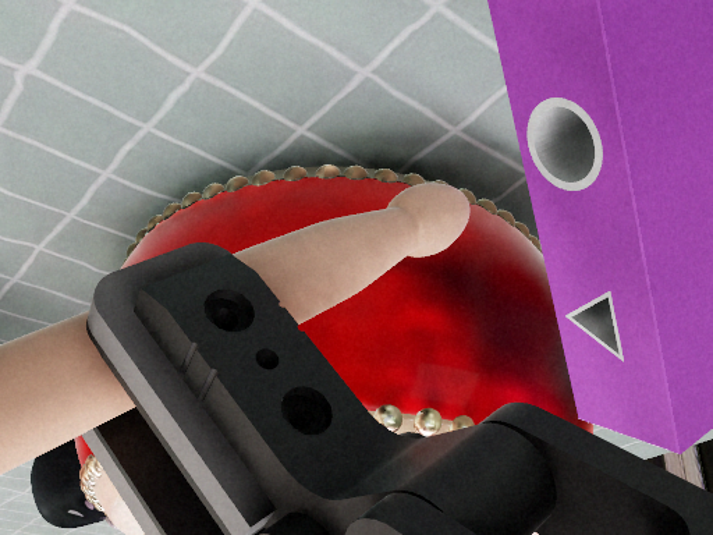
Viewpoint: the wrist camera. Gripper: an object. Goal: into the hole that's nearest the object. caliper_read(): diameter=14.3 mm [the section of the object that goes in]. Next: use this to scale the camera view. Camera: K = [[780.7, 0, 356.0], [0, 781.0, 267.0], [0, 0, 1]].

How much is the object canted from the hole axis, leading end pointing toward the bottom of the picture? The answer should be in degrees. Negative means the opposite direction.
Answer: 1
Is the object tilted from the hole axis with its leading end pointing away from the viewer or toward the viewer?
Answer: Away
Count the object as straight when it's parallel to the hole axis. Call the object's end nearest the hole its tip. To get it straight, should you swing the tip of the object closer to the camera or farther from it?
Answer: closer
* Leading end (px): (458, 204)
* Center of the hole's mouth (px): (563, 145)
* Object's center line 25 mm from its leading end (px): (379, 239)
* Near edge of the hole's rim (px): (590, 132)
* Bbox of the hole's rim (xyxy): [533, 106, 594, 182]
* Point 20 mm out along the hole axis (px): (500, 173)
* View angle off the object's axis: 40°
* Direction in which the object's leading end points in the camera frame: [0.68, -0.32, 0.66]
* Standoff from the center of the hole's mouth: 34 mm
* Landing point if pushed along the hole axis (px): (567, 154)
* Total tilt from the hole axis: 14°
